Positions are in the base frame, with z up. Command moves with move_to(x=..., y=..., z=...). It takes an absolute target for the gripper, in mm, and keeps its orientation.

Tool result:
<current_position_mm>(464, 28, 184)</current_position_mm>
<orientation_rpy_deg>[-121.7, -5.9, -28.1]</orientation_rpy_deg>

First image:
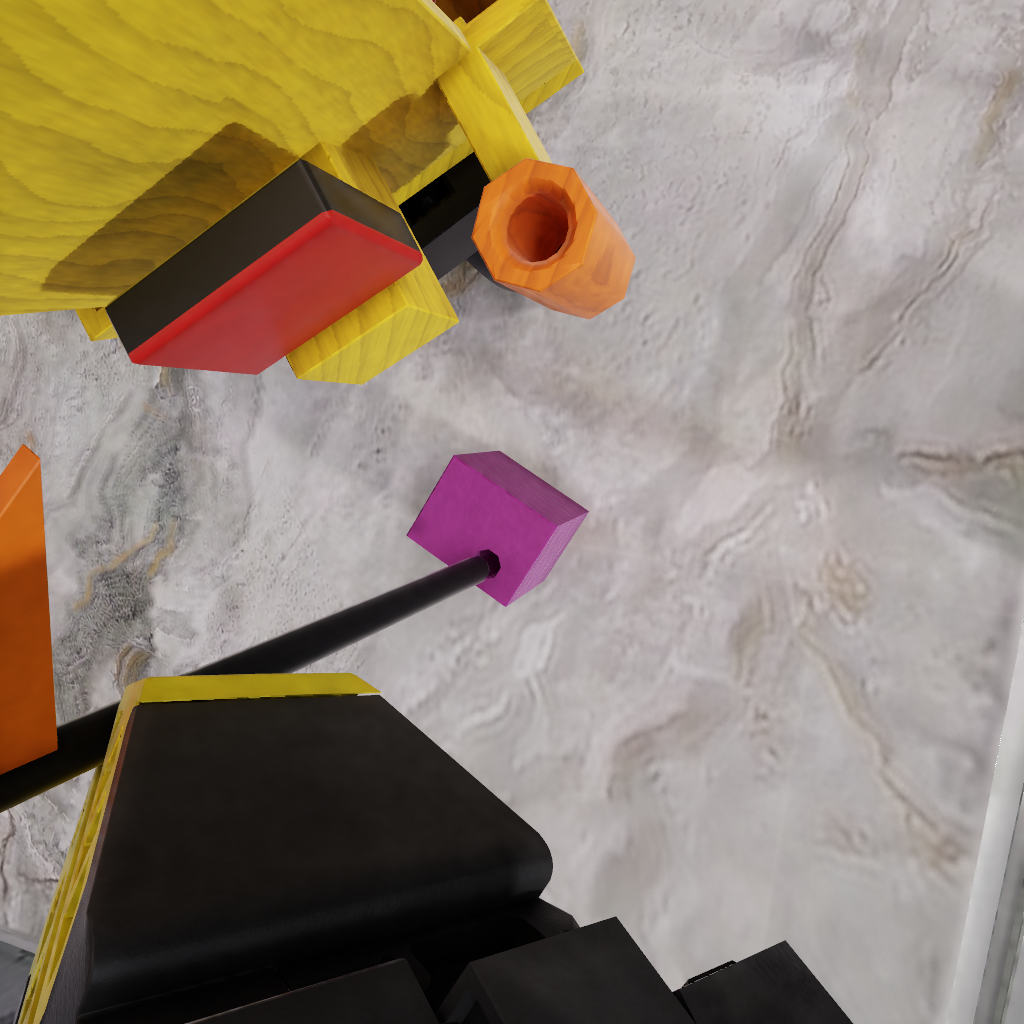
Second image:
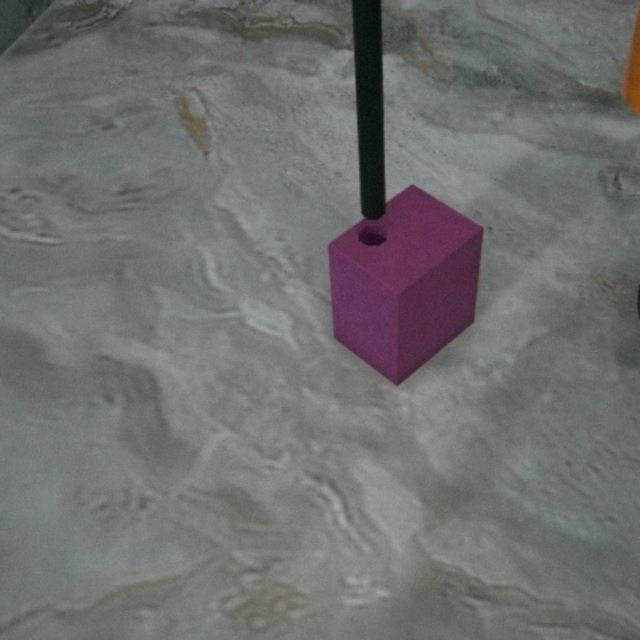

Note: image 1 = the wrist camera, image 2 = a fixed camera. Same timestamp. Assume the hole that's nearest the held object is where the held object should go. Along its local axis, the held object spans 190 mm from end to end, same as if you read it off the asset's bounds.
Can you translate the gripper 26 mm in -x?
move_to(x=438, y=28, z=184)
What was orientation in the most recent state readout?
[-121.7, -5.9, -28.1]
